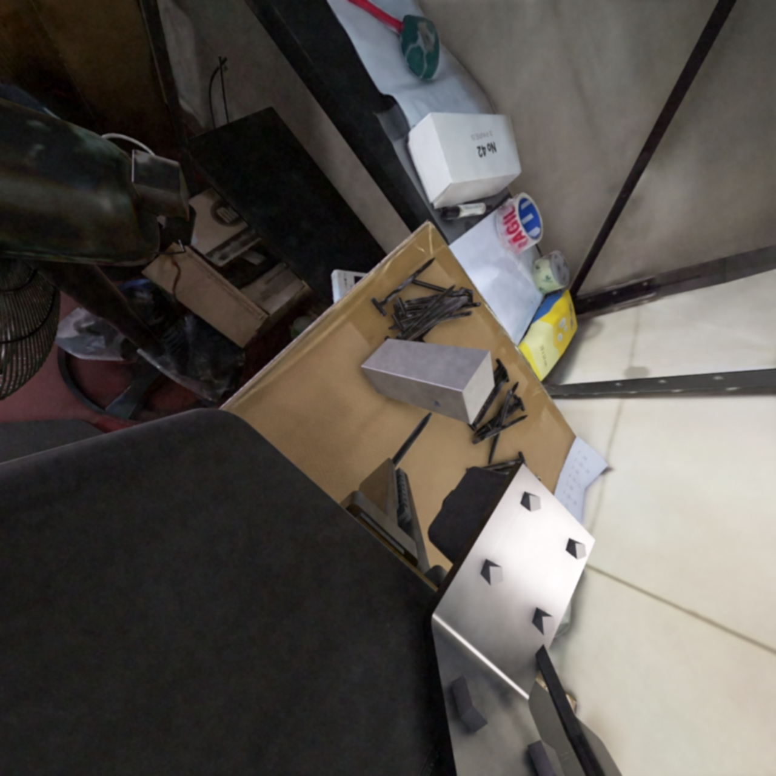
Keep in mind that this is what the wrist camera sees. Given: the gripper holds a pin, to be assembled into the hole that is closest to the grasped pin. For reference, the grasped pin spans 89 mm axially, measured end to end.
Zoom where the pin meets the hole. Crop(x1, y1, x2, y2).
crop(360, 380, 460, 480)
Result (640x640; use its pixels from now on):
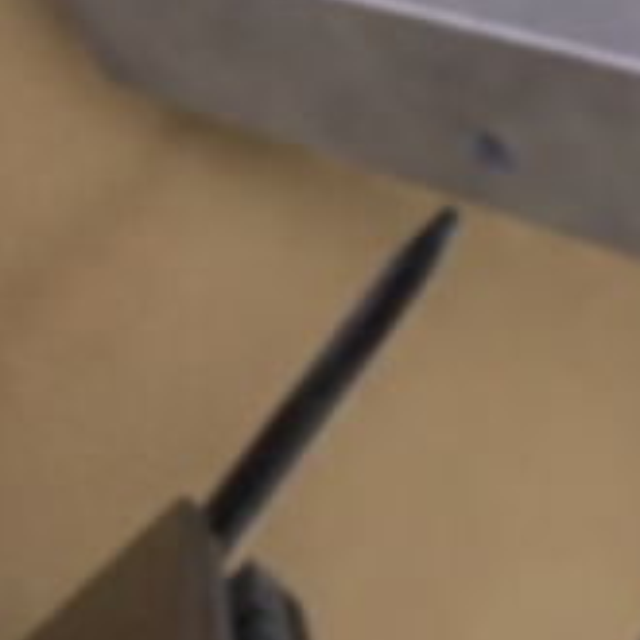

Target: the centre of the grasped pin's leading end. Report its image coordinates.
(453, 210)

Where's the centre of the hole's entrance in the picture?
(486, 150)

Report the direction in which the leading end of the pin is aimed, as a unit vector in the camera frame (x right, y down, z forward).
[0.61, -0.67, 0.43]

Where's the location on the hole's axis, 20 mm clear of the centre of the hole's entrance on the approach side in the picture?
(385, 293)

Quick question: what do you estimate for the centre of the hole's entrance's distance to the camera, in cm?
16.6 cm

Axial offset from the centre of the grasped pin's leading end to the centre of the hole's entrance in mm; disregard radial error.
6 mm

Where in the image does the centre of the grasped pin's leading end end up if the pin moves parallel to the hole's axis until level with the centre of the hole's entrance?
(482, 170)

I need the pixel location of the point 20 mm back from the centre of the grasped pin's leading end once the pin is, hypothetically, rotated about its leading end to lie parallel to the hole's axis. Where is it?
(351, 355)

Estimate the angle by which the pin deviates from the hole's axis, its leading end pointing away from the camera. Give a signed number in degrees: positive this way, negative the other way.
1

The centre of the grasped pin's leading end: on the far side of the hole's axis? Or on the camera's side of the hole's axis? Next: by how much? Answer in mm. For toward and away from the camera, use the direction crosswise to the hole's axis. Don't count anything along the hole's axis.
4 mm to the far side

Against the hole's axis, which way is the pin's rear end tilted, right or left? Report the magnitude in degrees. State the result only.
1° left
